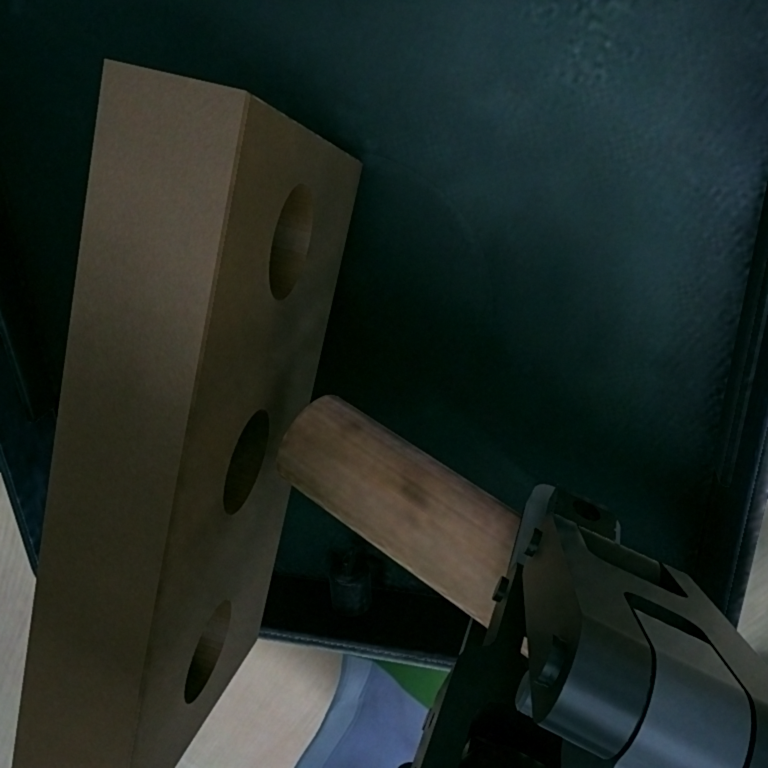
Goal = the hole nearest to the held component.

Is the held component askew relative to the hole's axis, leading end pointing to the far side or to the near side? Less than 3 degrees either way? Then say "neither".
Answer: Far side

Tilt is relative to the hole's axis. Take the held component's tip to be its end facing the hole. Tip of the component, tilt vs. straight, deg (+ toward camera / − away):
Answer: -13°

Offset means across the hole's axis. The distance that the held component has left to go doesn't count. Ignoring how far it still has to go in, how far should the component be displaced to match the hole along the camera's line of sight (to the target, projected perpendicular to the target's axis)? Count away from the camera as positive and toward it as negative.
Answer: -9 mm

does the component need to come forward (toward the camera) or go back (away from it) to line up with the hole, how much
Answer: forward, 9 mm

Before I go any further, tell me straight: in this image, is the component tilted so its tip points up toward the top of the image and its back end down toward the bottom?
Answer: Yes

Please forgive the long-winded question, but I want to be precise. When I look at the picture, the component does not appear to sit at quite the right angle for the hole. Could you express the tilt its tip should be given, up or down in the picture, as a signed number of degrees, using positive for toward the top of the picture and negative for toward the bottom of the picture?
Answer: -17°

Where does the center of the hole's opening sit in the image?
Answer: x=247, y=461

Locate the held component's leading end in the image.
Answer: x=307, y=435

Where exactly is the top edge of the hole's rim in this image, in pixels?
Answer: x=264, y=409

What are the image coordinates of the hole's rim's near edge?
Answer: x=230, y=458

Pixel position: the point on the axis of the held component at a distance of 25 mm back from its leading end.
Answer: x=377, y=483

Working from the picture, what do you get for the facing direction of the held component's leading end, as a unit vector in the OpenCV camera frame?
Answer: [-0.79, -0.49, 0.36]

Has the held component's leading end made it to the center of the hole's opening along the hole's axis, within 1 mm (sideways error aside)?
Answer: No

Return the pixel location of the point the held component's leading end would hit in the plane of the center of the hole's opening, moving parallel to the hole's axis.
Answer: x=269, y=423

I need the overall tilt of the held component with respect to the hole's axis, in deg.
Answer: 21 degrees
